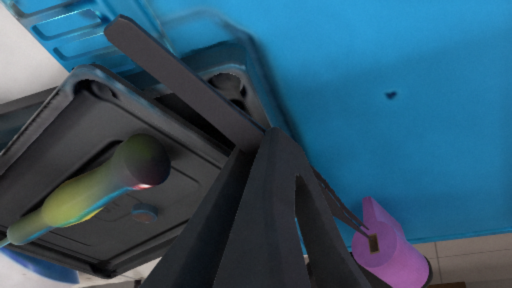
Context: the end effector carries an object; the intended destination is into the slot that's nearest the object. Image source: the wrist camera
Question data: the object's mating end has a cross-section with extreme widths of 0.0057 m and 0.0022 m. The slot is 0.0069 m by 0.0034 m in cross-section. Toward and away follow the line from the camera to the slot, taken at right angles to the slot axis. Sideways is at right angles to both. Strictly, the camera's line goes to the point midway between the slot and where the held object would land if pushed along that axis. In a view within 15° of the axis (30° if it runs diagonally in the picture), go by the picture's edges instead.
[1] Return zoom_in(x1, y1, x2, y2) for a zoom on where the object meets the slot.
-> zoom_in(320, 180, 420, 280)
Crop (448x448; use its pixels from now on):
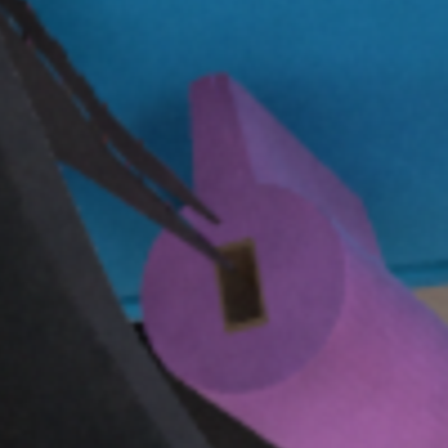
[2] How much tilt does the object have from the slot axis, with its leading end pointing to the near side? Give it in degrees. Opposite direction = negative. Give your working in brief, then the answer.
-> If it were straight, the object would be seen about 33° from end-on
It's seen about 31° from end-on
Its back end leans 33 - 31 = 2° to the near side, so its leading end points to the far side
Answer: -2
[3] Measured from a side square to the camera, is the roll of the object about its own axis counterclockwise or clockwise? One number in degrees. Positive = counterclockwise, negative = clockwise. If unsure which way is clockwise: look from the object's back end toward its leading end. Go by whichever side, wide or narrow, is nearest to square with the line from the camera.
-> -32
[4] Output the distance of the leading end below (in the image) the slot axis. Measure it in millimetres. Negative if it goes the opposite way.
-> -1.9
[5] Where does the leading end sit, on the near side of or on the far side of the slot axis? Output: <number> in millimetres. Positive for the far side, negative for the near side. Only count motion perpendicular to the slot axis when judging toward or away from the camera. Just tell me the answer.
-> 1.9
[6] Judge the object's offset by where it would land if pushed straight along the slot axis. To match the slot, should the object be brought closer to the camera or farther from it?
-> Closer
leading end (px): (226, 246)
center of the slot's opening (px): (239, 285)
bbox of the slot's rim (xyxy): [216, 244, 263, 326]
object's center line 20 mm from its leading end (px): (120, 162)
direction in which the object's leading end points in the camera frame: [0.61, 0.49, 0.62]
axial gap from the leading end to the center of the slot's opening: 2.5 mm
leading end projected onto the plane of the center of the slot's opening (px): (238, 256)
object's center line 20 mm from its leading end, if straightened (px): (118, 158)
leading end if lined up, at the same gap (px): (227, 275)
